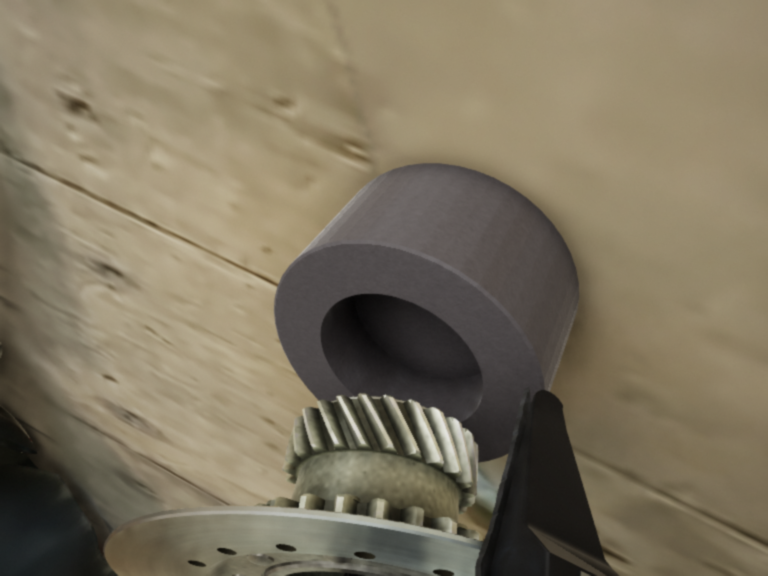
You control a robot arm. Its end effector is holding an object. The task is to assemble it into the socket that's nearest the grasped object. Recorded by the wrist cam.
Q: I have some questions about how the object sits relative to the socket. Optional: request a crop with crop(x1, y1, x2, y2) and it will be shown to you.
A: crop(200, 136, 640, 576)
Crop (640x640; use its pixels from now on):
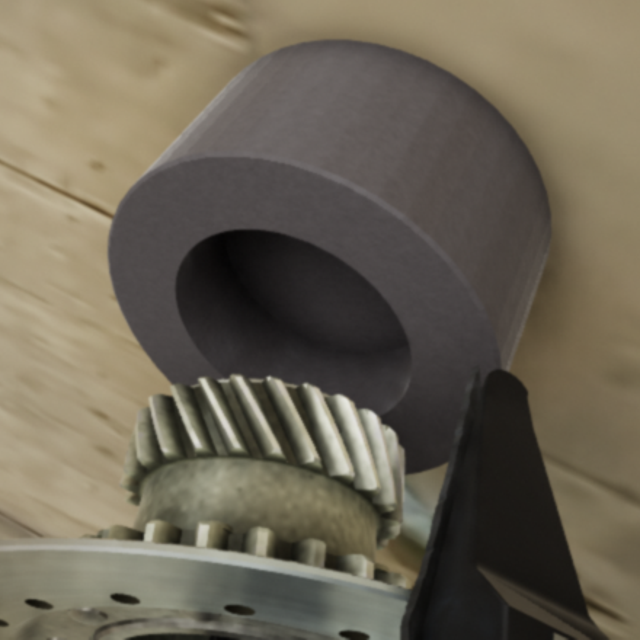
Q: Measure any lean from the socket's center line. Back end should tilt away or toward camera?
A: toward
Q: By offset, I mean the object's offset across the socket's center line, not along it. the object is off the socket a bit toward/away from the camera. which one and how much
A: away, 4 mm
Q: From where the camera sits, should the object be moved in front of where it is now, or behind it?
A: in front
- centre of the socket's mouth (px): (288, 333)
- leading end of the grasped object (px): (270, 436)
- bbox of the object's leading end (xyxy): [141, 366, 401, 492]
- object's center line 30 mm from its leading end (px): (244, 611)
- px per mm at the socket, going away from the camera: 3.4
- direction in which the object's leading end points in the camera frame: [0.14, -0.76, 0.63]
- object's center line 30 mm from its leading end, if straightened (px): (188, 581)
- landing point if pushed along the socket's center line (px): (311, 362)
